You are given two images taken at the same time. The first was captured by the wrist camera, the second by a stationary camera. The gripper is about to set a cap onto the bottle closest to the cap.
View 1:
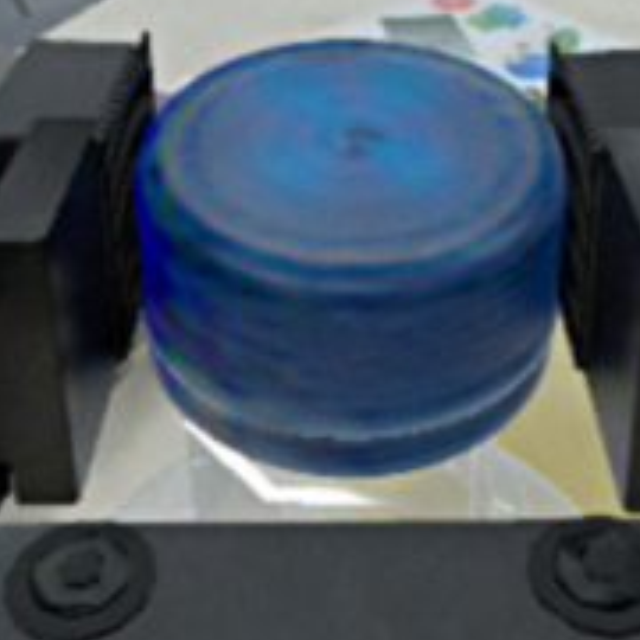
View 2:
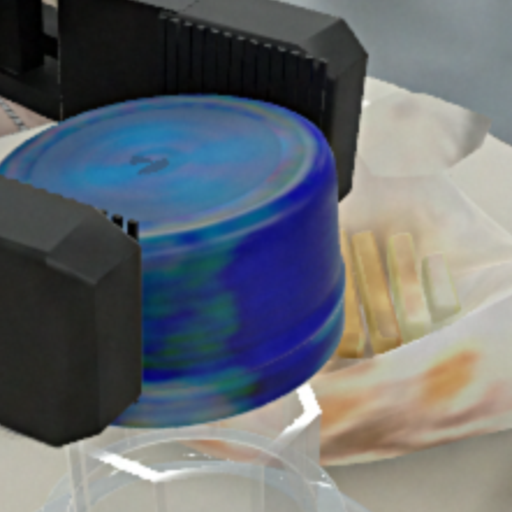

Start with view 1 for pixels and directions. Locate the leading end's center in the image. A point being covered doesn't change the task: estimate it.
(348, 317)
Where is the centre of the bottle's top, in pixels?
(345, 385)
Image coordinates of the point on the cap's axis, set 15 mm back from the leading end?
(351, 163)
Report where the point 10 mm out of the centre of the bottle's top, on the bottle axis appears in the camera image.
(344, 288)
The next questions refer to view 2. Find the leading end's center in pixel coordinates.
(177, 333)
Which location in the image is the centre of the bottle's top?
(186, 399)
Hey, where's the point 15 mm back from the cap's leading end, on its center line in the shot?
(158, 184)
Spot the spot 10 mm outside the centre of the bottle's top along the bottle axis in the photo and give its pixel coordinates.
(182, 310)
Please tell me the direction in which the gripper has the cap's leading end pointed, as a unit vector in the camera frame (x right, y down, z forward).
[0.12, 0.74, 0.66]
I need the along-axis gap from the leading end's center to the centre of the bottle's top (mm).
7.5 mm
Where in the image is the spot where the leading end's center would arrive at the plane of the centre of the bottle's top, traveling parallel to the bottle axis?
(180, 400)
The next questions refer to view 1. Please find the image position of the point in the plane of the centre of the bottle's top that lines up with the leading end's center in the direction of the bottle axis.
(349, 390)
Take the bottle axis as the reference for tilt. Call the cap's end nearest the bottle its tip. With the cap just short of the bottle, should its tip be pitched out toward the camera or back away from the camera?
Out toward the camera
